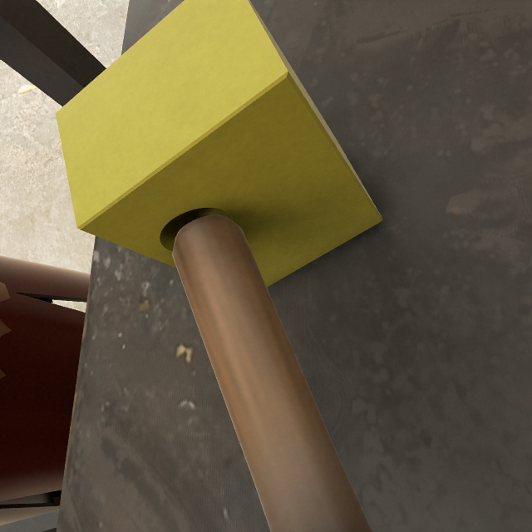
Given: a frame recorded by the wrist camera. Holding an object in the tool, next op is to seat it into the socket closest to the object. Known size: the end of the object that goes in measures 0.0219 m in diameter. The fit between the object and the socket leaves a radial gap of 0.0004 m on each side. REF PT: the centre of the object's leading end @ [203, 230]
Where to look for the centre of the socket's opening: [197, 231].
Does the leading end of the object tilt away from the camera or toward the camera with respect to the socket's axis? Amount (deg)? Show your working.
Leading end at [203, 230]
50 mm back along its center line: [265, 390]
If it were straight, that would be at [258, 390]
The difference has a component of 2.4 px away from the camera
At about 0.75 px/mm, that's 2.4 / 0.75 = 3.2 mm
Its rear end leans asin(3.2 / 50) = 4° that way, so its leading end points toward the camera
Answer: 4° toward

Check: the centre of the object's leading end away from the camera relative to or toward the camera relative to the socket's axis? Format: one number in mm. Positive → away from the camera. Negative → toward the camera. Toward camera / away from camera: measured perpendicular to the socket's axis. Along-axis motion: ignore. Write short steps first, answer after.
Leading end at [203, 230], socket at [197, 231]
Gap along the axis ≈ 1.2 mm
Pushed straight in, it lands at [202, 227]
Its miss has a component of 2.3 px toward the camera
Scale that way ≈ 1.82 px/mm
Offset = 2.3 / 1.82 = 1.3 mm
Answer: -1.3

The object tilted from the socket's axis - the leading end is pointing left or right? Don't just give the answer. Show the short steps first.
Leading end at [203, 230]
50 mm back along its center line: [265, 390]
If it were straight, that would be at [258, 390]
The difference has a component of 6.8 px right
At about 3.97 px/mm, that's 6.8 / 3.97 = 1.7 mm
Its rear end leans asin(1.7 / 50) = 2° that way, so its leading end points left
Answer: Left

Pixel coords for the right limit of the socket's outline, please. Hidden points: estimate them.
[232, 220]

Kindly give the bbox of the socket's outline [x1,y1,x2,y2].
[159, 207, 232, 252]

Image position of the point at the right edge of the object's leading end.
[231, 220]

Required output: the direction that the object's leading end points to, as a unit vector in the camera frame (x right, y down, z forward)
[-0.37, -0.85, 0.37]

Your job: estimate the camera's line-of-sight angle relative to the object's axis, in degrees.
61

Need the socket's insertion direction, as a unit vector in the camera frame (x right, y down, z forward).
[-0.34, -0.84, 0.43]

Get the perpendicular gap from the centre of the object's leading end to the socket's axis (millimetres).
2.2
